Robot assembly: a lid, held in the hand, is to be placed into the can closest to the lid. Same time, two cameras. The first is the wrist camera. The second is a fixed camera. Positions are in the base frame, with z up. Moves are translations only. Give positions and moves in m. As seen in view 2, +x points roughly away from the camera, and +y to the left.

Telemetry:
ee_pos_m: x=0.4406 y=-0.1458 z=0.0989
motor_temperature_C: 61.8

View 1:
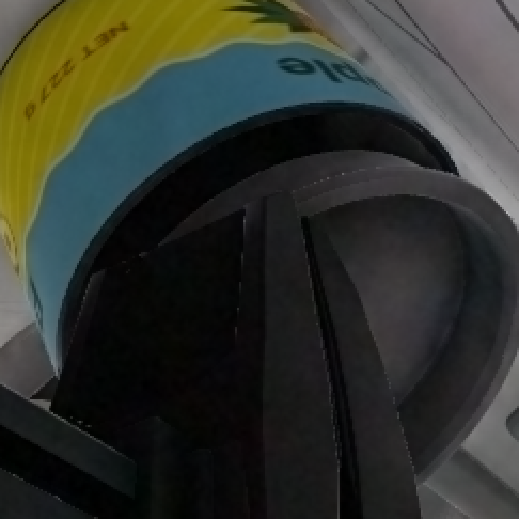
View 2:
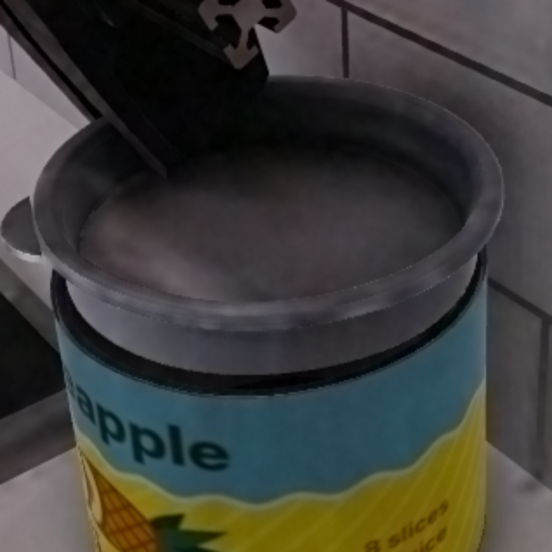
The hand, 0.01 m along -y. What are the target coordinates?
x=0.4406 y=-0.1558 z=0.0989
